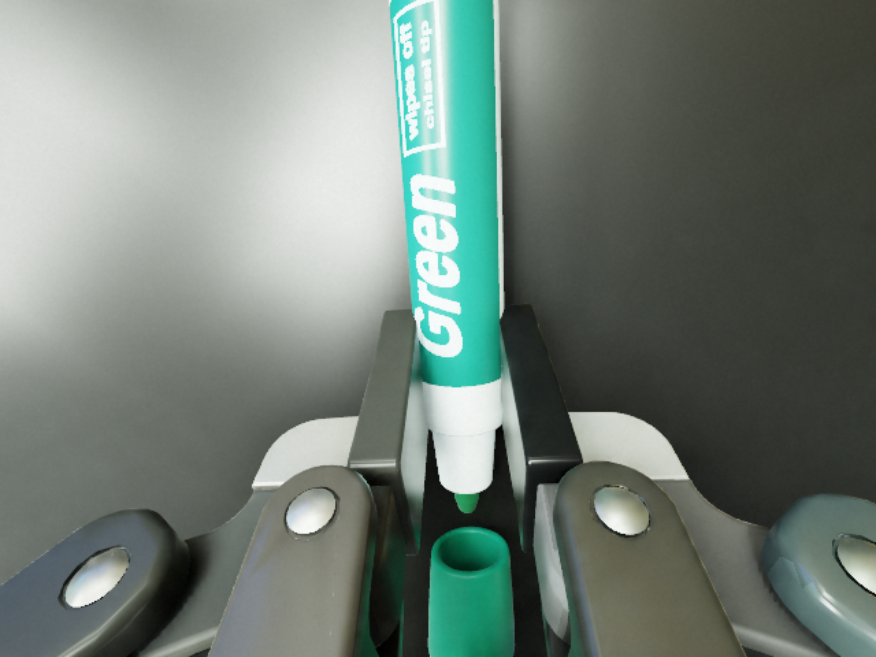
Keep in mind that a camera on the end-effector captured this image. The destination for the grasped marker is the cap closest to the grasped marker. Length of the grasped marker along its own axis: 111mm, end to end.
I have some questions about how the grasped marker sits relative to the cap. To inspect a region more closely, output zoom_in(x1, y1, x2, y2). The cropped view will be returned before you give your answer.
zoom_in(350, 280, 680, 610)
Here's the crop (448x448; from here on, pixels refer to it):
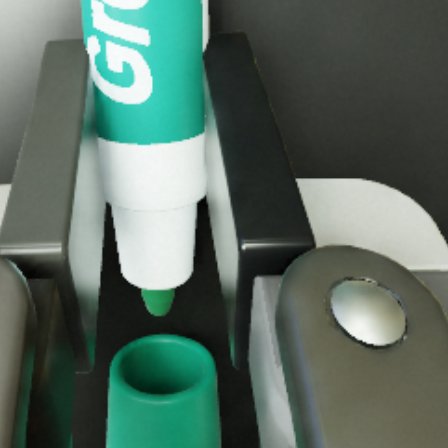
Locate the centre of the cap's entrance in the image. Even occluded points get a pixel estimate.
(162, 364)
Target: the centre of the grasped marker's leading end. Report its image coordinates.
(158, 310)
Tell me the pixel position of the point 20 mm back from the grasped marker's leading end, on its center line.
(153, 192)
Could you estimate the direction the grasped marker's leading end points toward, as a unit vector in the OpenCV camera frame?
[0.06, 0.98, 0.19]
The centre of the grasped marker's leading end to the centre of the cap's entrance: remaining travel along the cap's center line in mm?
7 mm
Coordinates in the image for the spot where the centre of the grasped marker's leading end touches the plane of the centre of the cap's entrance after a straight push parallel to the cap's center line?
(161, 352)
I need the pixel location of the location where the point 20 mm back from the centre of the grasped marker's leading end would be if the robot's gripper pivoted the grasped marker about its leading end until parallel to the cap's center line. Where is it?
(150, 187)
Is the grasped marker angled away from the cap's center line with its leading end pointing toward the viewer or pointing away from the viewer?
away
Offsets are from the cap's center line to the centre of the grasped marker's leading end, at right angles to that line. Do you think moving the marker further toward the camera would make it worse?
No
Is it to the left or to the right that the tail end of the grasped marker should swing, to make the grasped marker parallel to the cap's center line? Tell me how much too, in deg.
1° left
